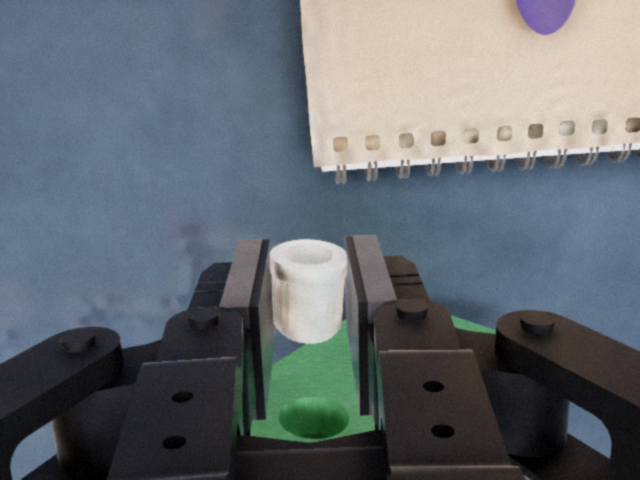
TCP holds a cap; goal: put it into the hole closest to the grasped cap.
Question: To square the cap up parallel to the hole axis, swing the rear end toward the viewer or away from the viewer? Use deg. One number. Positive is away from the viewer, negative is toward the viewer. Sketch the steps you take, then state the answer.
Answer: If it were straight, the cap would be seen about 61° from end-on
It's seen about 61° from end-on
Its rear end leans 61 - 61 = 0°
Final answer: 0
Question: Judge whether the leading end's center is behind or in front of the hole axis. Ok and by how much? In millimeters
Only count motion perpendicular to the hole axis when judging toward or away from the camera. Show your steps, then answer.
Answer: Leading end at (307, 330), hole at (313, 417)
Gap along the axis ≈ 23.8 mm
Pushed straight in, it lands at (306, 423)
Its miss has a component of 6.4 px toward the viewer
Scale that way ≈ 2.64 px/mm
Offset = 6.4 / 2.64 = 2.4 mm
Final answer: in front, 2.4 mm
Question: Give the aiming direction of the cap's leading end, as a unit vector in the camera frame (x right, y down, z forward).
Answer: [-0.03, 0.93, 0.38]
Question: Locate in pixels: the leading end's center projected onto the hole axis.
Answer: (315, 325)
